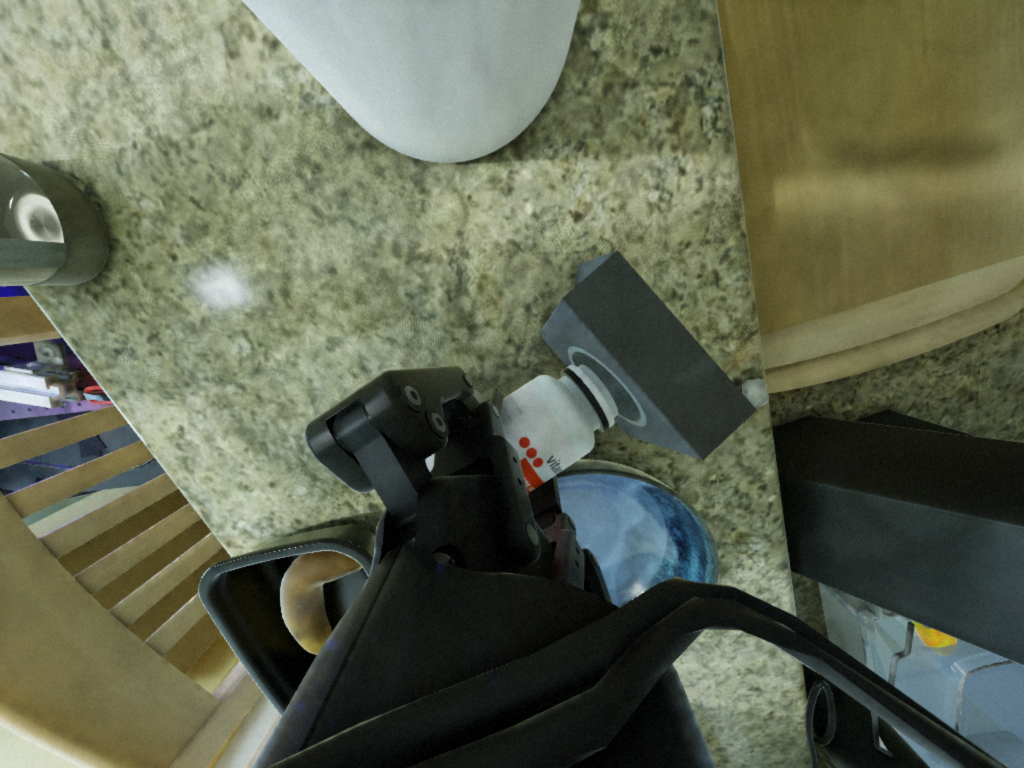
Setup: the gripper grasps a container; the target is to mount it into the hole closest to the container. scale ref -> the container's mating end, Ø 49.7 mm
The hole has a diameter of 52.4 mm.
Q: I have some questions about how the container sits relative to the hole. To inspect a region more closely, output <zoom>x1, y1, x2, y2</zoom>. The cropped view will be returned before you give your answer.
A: <zoom>500, 270, 730, 500</zoom>
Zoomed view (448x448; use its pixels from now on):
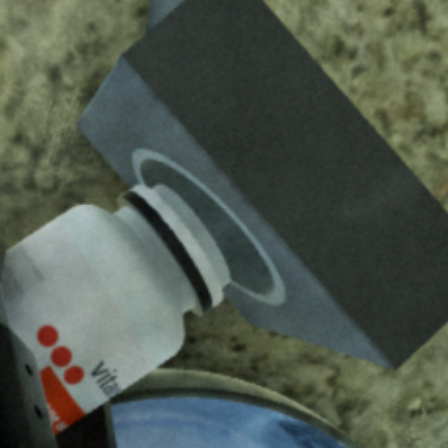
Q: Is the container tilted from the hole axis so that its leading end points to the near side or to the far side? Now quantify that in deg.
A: Near side, 0.5°
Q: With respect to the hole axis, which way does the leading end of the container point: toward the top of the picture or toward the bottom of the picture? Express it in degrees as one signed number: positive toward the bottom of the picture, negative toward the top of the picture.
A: +8.1
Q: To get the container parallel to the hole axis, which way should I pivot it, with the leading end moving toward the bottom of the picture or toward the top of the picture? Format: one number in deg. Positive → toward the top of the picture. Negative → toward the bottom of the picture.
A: +8.1
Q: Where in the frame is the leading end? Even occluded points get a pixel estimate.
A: (191, 233)
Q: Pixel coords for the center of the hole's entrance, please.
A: (202, 227)
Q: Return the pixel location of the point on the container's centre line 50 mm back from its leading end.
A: (45, 330)
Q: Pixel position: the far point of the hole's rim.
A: (187, 241)
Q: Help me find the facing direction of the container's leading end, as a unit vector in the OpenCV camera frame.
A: [0.83, -0.55, 0.02]
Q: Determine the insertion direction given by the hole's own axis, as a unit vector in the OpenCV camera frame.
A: [0.75, -0.66, 0.06]
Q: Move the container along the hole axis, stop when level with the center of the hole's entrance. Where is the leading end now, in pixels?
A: (203, 223)
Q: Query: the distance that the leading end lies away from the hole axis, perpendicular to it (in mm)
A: 3.3 mm
